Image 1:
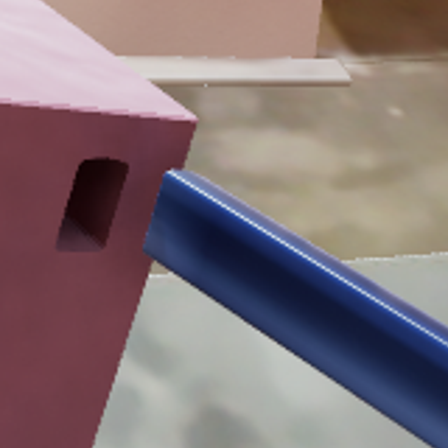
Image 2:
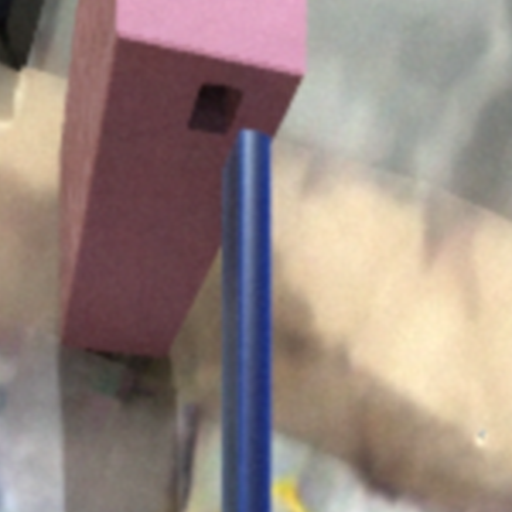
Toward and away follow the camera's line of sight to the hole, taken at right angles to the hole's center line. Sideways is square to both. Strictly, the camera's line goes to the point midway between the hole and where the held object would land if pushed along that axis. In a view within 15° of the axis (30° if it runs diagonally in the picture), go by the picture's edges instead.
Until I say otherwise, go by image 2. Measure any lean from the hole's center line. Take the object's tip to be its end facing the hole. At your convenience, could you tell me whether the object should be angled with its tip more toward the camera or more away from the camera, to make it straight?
Toward
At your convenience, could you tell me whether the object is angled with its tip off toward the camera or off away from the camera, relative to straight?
Away
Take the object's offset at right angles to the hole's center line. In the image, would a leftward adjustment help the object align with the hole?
Yes
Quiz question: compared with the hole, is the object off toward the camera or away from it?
Toward it
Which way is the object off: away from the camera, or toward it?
toward
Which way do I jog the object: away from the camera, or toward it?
away
